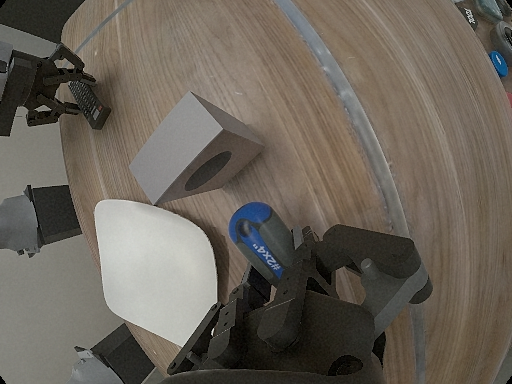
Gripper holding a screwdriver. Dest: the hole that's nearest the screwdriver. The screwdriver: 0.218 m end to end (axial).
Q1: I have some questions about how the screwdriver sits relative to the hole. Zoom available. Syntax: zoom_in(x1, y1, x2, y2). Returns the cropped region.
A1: zoom_in(160, 120, 330, 290)
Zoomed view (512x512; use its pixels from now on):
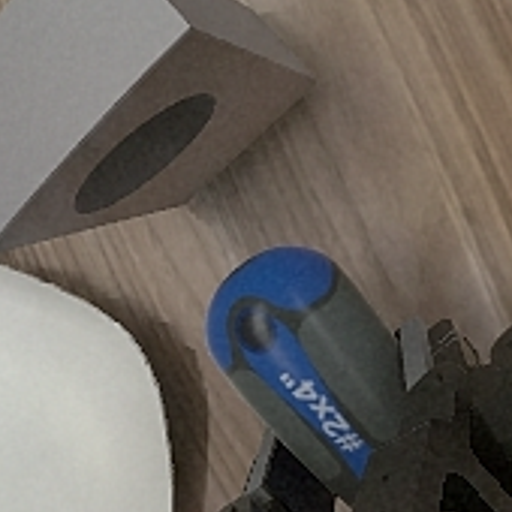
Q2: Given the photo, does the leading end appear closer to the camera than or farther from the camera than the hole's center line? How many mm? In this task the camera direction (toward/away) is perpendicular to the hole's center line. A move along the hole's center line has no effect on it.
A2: Hard to tell from this view: somewhere between 5.0 mm closer and 6.0 mm farther. A closer look or another angle would help.
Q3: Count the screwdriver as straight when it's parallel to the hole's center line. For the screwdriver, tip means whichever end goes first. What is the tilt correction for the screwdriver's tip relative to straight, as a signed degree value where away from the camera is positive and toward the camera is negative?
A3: -1.9°
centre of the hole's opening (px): (146, 155)
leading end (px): (239, 266)
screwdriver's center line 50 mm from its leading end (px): (369, 428)
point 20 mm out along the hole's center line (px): (197, 219)
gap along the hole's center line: 34.6 mm
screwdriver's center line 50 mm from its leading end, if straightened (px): (372, 424)
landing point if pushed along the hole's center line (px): (149, 156)
